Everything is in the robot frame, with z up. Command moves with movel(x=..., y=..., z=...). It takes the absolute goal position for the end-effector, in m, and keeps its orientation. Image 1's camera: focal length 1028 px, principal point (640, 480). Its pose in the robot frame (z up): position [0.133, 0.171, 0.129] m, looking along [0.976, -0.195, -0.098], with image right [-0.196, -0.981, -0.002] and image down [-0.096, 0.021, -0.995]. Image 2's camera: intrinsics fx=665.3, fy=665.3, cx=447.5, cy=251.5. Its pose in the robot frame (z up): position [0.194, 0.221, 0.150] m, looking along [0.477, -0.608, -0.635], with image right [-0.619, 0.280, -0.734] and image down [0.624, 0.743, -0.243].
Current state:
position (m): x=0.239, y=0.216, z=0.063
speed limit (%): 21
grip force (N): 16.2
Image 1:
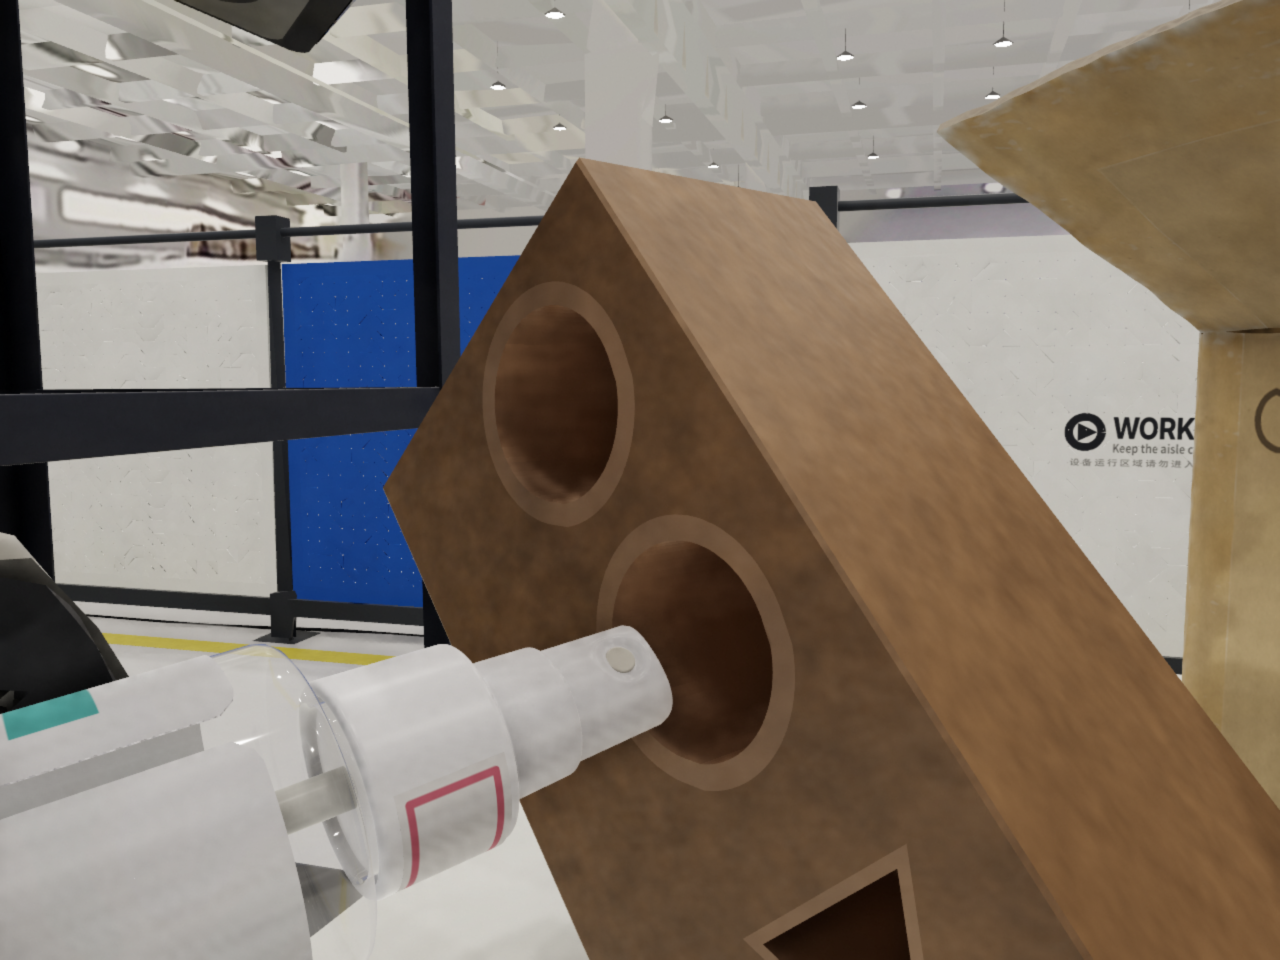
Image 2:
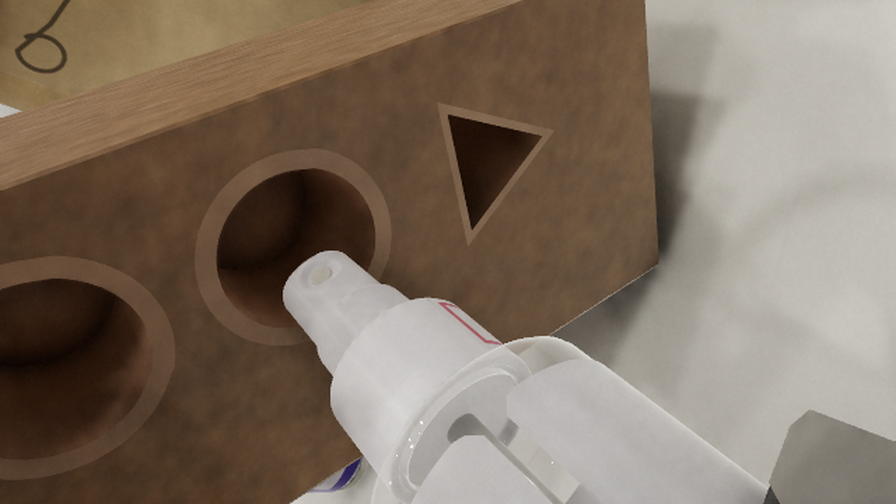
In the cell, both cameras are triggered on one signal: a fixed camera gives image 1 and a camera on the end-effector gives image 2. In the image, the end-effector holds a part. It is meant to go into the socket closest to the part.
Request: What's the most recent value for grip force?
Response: 16.2 N
